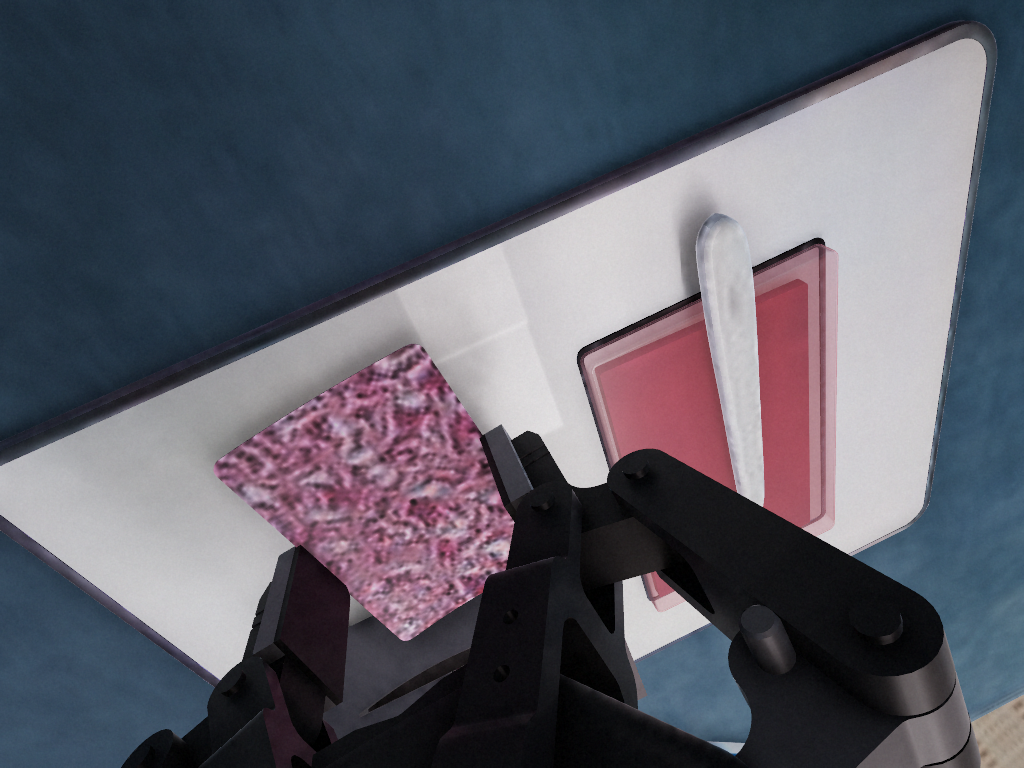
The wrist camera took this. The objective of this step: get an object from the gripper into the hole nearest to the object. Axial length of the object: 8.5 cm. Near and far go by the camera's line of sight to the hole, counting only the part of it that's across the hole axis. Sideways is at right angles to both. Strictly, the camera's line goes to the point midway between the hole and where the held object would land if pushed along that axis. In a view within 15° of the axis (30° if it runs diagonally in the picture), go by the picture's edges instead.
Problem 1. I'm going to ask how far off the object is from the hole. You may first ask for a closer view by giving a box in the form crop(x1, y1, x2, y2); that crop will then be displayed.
crop(260, 280, 730, 750)
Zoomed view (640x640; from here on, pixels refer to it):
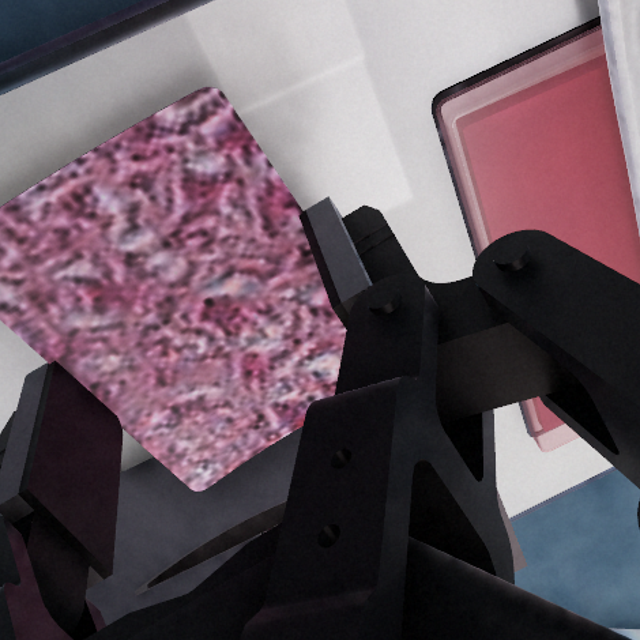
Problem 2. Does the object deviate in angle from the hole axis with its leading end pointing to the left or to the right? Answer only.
right
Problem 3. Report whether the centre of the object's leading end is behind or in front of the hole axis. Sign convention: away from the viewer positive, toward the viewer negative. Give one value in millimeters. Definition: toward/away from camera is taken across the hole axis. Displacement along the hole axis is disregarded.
0.7
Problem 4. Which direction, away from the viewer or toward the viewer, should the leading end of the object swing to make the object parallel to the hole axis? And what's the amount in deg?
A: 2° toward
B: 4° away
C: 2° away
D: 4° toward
B
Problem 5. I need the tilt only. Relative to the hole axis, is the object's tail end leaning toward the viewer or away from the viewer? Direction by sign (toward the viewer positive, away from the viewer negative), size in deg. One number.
-4
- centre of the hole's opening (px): (261, 522)
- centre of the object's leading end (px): (303, 429)
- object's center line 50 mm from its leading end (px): (184, 293)
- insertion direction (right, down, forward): [0.31, 0.75, 0.59]
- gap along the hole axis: 15.6 mm
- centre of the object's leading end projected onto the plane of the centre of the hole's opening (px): (326, 465)
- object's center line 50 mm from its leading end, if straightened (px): (213, 286)
